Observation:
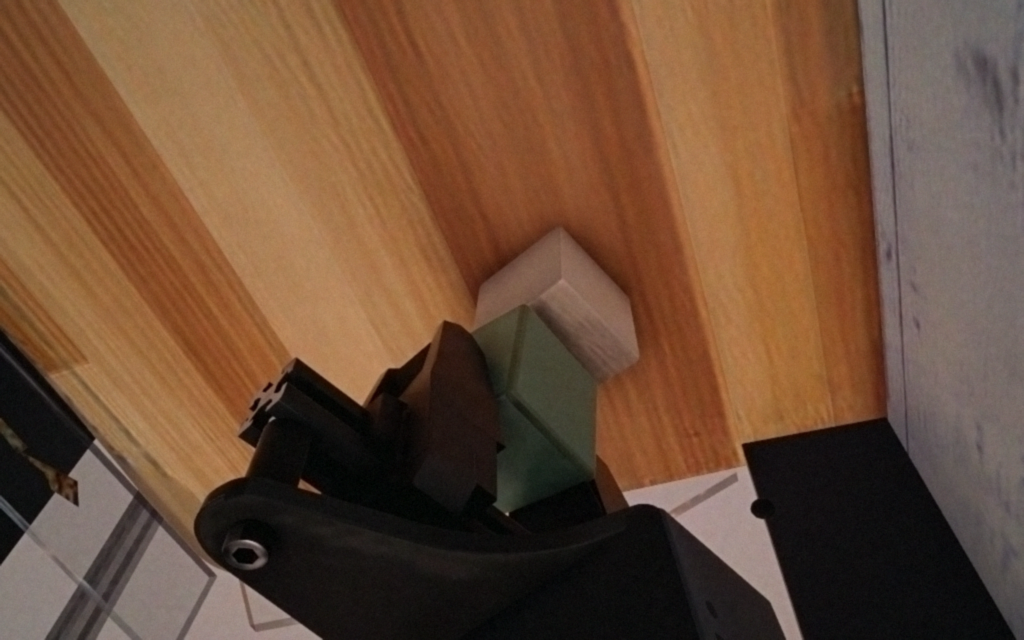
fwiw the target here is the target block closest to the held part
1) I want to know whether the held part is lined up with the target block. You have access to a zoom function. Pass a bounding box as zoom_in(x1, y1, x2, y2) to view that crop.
zoom_in(250, 160, 650, 560)
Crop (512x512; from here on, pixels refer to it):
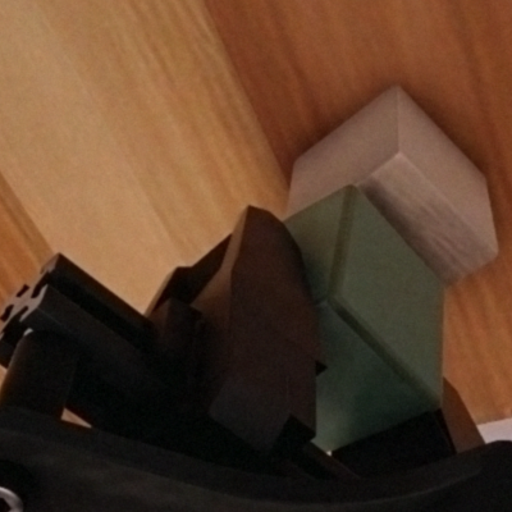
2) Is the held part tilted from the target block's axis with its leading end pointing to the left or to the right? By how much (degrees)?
4° right
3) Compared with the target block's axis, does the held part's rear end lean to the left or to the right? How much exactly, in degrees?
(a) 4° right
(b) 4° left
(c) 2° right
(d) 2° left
b
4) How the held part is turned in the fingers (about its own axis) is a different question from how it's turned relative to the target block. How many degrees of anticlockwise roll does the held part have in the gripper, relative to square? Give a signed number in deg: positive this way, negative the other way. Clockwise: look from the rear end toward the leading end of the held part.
-5
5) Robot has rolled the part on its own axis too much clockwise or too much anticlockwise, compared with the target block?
clockwise
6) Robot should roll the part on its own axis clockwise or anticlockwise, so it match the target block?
anticlockwise
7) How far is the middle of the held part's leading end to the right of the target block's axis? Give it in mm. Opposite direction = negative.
-10.3
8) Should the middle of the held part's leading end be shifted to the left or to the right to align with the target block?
right
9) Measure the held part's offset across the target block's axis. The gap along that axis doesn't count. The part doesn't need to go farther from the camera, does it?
Yes, it does.
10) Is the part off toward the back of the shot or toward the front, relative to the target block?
Toward the front
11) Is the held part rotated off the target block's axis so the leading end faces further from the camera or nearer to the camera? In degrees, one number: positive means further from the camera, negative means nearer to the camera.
-4
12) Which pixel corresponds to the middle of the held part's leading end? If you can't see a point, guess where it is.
x=335, y=267
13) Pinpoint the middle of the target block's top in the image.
x=391, y=248
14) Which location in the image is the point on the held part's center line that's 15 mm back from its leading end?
x=325, y=327
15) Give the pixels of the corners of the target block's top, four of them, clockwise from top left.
x=280, y=239, x=399, y=152, x=501, y=257, x=383, y=331
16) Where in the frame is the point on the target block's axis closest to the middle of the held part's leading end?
x=391, y=276
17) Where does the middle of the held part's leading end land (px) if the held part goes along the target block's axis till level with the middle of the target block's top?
x=337, y=239
